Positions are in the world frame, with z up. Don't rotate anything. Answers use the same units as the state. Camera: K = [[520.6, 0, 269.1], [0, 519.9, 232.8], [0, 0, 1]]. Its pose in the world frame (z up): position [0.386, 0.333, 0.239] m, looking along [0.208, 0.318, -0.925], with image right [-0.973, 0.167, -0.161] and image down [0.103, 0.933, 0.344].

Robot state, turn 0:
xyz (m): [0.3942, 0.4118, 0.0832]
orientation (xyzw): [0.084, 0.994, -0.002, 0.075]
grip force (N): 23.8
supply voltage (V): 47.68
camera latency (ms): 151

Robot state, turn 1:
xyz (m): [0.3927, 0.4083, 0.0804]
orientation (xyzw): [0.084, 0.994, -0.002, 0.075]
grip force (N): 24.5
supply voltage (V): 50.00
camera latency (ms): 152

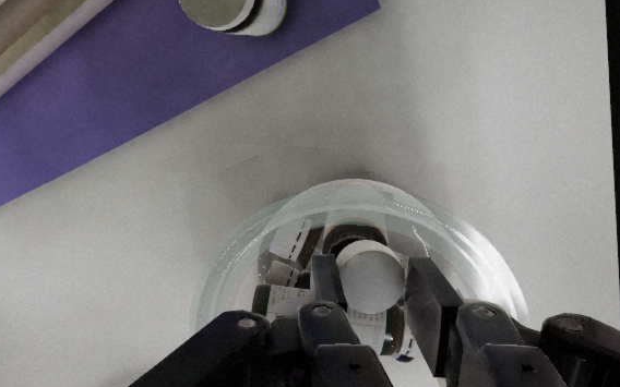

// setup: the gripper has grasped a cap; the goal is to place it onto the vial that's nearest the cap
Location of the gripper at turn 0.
[0.3942, 0.4118, 0.0832]

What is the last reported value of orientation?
[0.084, 0.994, -0.002, 0.075]

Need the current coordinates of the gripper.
[0.3927, 0.4083, 0.0804]

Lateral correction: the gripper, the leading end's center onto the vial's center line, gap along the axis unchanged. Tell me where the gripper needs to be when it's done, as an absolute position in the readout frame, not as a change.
[0.3960, 0.4075, 0.0804]
